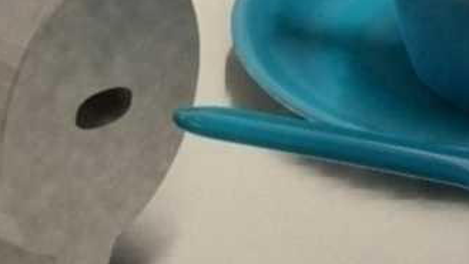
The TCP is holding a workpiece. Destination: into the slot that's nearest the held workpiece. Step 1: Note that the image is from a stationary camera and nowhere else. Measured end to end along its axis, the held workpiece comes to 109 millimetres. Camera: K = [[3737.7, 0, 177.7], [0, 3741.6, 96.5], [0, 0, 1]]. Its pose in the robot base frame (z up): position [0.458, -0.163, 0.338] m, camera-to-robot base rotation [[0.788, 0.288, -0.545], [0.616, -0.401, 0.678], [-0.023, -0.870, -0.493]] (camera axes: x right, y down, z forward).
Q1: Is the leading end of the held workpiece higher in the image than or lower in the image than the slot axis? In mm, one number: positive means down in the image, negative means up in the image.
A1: -3.0

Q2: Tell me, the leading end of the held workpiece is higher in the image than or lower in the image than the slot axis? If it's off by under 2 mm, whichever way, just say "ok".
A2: Higher

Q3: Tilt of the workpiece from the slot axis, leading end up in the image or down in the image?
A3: Down

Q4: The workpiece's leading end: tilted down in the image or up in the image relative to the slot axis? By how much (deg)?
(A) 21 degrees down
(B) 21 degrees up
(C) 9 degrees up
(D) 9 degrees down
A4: D

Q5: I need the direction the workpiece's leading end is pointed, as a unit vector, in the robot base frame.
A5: [-0.97, -0.22, -0.03]

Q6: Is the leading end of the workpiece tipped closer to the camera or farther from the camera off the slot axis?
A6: Closer

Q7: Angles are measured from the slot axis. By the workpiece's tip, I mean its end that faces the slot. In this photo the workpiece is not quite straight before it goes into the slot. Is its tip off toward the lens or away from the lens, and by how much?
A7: Toward the lens, 9°

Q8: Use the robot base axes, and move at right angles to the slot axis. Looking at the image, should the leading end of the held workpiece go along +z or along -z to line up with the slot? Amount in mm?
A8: -z, 3.8 mm

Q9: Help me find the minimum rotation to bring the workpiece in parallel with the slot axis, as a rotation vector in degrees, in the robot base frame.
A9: [0, 2, -13]

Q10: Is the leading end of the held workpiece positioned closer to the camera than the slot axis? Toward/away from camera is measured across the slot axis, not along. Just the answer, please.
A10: Yes

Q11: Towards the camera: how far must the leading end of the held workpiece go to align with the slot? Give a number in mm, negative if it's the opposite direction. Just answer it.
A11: -2.3

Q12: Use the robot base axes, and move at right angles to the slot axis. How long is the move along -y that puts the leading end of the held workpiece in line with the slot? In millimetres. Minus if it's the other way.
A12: -0.1
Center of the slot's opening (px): [104, 108]
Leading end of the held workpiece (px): [176, 115]
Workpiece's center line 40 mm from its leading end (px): [409, 157]
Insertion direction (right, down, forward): [-0.79, -0.29, 0.54]
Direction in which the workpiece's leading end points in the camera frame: [-0.90, -0.16, 0.39]
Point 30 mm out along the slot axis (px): [251, 163]
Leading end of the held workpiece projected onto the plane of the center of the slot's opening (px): [102, 88]
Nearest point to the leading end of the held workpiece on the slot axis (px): [177, 135]
